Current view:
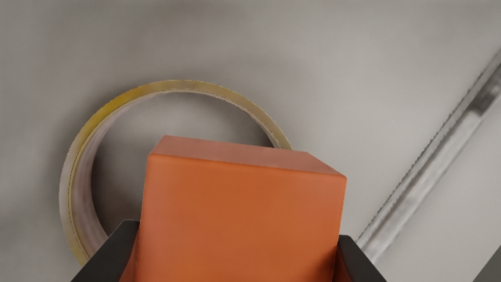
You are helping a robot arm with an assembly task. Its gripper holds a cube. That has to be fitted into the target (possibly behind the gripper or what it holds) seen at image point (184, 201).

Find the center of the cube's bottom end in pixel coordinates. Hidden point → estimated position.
[227, 217]
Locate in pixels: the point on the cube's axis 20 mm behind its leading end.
[230, 234]
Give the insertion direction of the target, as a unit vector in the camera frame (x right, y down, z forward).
[-0.08, -0.11, 0.99]
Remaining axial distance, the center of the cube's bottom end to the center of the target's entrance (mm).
Hard to tell from nearly end-on: about 5 to 25 mm. A side view would settle it.
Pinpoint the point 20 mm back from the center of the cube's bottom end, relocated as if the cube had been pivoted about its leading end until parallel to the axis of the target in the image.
[229, 235]
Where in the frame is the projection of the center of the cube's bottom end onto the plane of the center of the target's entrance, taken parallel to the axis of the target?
[226, 210]
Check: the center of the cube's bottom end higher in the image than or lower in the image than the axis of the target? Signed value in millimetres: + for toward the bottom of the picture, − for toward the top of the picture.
+3.6
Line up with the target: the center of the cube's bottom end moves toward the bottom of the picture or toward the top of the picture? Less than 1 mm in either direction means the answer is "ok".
Up
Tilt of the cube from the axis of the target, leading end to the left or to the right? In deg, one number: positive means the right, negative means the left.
-1
